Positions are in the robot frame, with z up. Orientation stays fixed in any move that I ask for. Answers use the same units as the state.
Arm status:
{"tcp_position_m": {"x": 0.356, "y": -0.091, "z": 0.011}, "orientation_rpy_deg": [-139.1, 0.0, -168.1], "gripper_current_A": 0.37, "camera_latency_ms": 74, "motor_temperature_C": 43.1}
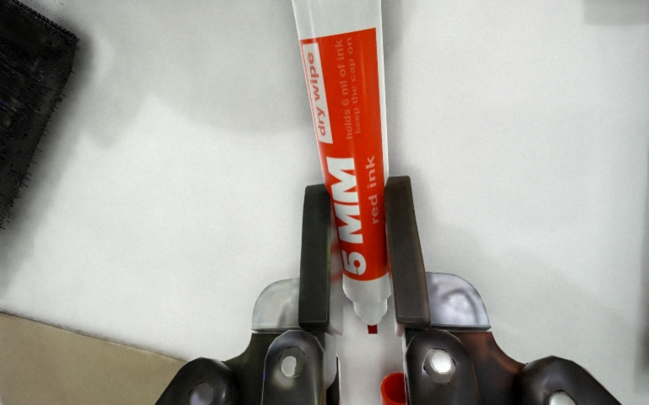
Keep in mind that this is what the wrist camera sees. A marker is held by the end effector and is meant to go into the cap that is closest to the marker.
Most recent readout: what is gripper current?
0.37 A
